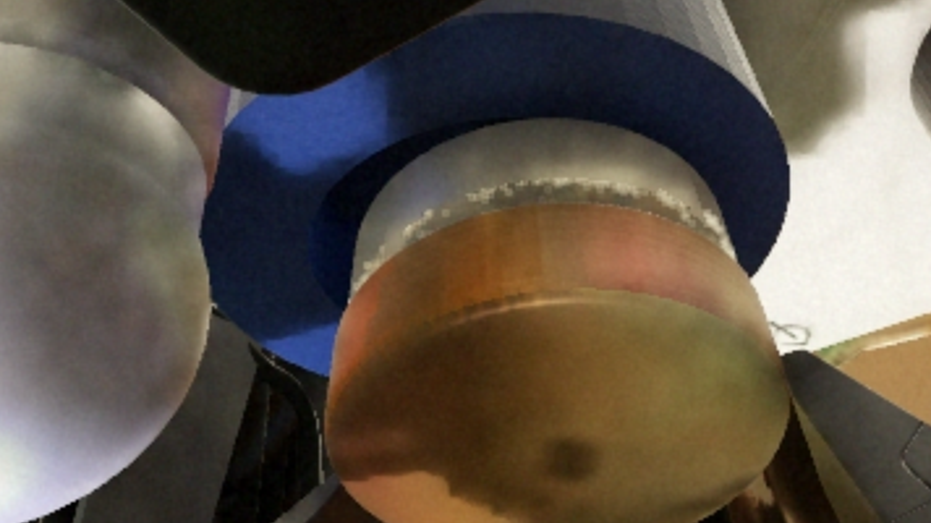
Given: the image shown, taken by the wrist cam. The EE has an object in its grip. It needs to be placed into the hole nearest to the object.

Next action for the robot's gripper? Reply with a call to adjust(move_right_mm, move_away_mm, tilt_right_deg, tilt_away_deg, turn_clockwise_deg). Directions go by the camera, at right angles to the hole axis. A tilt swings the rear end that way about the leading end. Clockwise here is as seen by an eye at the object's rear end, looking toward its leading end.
adjust(-8.1, 4.2, 2, 7, 0)
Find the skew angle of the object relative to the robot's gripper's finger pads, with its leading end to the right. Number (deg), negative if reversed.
-1
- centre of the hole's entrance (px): (496, 248)
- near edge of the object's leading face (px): (526, 115)
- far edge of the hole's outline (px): (511, 345)
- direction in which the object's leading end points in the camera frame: [-0.05, -0.59, 0.81]
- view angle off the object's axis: 47°
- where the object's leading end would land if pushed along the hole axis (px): (536, 229)
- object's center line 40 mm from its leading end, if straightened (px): (572, 470)
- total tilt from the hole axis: 7°
